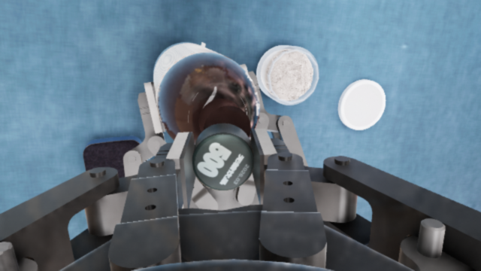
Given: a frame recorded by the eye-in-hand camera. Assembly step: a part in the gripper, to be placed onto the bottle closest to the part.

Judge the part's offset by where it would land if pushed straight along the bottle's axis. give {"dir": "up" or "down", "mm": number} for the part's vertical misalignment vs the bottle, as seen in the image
{"dir": "down", "mm": 9}
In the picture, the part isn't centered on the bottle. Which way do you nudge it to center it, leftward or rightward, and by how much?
Rightward, 3 mm
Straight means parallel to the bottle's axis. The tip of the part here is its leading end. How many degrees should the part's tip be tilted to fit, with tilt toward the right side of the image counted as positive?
-12°
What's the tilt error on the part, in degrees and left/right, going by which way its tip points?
12° right
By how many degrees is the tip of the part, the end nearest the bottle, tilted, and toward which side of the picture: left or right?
12° to the right
